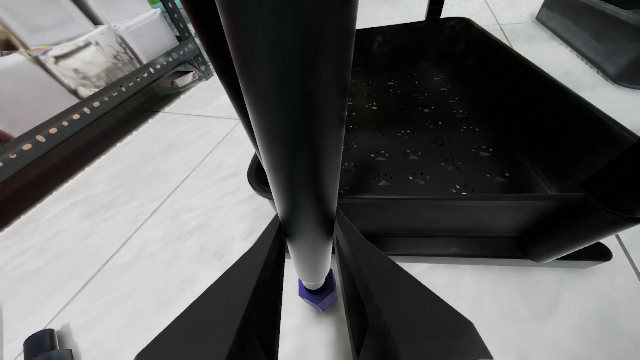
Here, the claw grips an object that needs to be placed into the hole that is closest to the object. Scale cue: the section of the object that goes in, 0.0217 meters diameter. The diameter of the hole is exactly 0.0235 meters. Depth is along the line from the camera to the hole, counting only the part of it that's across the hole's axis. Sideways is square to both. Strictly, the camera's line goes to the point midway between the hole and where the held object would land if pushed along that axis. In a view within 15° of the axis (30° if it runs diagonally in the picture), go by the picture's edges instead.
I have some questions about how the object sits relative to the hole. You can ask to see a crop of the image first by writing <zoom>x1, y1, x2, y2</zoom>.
<zoom>240, 220, 340, 320</zoom>
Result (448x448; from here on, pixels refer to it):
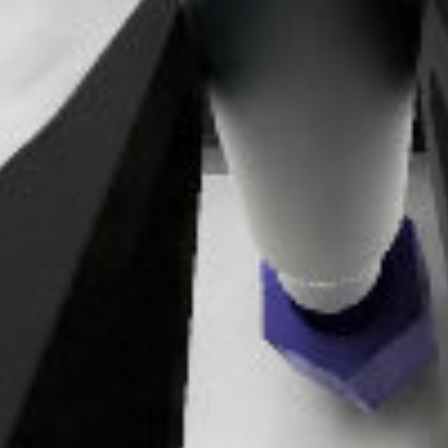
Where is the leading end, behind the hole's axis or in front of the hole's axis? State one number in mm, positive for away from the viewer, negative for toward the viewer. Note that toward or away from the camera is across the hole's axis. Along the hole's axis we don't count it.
-0.2
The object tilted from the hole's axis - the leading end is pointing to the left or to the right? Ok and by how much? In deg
Left, 6.9°
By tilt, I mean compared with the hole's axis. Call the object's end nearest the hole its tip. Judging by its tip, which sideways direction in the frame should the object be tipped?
Right
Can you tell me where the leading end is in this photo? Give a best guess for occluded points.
(328, 255)
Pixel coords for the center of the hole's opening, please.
(338, 275)
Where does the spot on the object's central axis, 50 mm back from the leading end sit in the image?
(320, 165)
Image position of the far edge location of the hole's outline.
(311, 228)
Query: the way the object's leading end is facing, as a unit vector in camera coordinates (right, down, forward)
[0.00, 0.65, 0.76]
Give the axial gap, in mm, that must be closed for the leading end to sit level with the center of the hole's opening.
Can't tell exactly from this far: about 6 to 29 mm. A closer look would settle it.
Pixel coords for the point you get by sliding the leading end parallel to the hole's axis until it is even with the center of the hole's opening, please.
(340, 275)
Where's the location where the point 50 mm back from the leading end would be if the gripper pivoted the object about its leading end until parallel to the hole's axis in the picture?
(278, 168)
